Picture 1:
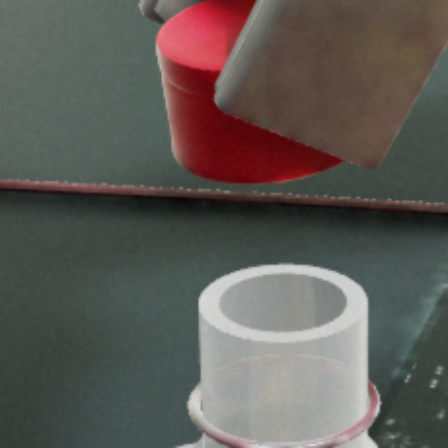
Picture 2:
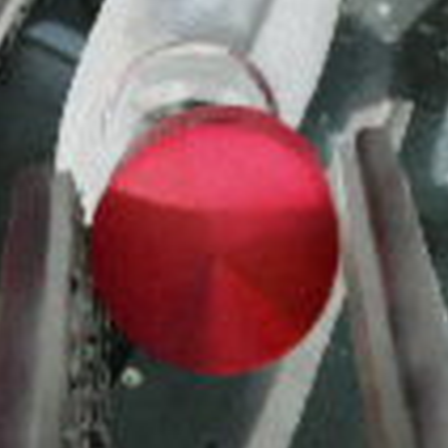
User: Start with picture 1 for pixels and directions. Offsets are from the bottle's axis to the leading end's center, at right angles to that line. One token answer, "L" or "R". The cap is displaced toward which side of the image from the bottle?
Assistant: L
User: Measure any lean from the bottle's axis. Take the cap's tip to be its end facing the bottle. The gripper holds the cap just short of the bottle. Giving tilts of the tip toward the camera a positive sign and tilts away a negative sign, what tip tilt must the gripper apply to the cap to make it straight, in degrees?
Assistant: +2.2°
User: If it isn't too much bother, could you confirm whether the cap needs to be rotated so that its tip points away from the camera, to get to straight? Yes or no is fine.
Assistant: No
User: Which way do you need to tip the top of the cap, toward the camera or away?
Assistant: away
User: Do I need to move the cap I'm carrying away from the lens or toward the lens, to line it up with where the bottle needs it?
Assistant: I need to move it toward the lens.
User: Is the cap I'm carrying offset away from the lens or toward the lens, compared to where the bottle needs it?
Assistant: It's offset away from the lens.
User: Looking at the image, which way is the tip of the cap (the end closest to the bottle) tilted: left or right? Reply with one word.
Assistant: right
